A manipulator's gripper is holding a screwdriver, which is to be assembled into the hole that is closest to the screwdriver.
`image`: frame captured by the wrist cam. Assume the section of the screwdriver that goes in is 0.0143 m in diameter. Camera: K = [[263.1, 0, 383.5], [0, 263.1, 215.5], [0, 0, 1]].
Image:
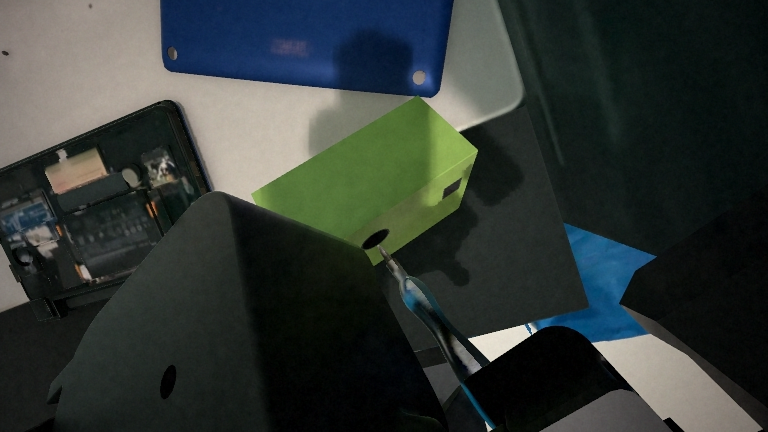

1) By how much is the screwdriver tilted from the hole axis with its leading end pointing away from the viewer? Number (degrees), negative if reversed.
-5
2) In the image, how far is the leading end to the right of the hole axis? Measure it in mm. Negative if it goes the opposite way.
-0.6
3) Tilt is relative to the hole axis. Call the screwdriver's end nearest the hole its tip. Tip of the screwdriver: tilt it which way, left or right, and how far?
2° to the right
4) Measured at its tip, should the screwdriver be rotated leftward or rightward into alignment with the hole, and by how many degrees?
Rightward, 2°
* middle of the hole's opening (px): (375, 239)
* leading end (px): (377, 245)
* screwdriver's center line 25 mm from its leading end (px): (406, 282)
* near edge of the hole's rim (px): (372, 235)
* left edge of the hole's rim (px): (363, 248)
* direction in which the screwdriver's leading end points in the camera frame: [-0.59, -0.74, 0.31]
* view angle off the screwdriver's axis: 76°
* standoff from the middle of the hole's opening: 4.1 mm
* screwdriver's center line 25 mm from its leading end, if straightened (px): (404, 283)
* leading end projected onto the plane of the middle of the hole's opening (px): (373, 239)
